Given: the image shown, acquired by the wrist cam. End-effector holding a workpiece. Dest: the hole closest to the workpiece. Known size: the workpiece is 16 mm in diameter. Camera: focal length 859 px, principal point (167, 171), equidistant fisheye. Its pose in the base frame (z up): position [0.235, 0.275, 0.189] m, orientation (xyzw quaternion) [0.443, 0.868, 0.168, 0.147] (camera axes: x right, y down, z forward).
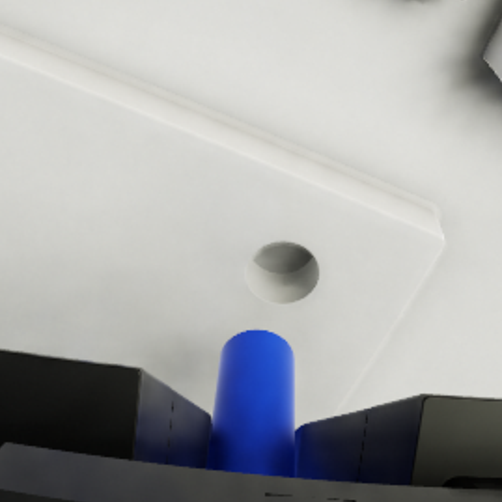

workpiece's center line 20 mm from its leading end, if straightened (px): (254, 420)
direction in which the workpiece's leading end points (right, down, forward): [0.12, -0.38, 0.92]
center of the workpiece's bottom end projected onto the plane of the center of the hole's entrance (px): (259, 303)
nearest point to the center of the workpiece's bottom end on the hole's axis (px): (283, 328)
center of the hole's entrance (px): (282, 273)
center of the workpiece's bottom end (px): (257, 359)

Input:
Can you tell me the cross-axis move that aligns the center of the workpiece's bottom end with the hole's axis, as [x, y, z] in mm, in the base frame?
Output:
[-9.8, -0.7, 0.0]
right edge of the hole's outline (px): (319, 273)

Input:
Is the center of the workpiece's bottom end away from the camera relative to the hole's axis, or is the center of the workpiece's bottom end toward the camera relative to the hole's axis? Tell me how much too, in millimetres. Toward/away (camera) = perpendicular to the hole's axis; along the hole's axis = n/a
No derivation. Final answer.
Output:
8.2 mm away

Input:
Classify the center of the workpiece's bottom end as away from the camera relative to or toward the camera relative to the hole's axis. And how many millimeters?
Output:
8.2 mm away
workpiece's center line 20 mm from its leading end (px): (253, 417)
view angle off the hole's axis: 32°

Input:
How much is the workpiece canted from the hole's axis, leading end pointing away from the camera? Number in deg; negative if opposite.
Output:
2

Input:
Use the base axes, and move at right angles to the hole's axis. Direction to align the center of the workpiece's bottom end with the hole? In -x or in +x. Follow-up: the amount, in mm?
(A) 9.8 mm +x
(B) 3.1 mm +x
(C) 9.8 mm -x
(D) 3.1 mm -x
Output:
C
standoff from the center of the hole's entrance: 21.8 mm
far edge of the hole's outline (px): (281, 304)
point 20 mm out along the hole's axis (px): (283, 323)

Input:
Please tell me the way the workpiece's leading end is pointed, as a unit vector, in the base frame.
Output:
[0.03, 0.04, -1.00]

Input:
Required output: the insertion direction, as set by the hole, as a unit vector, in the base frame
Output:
[0.00, 0.00, -1.00]
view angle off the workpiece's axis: 35°
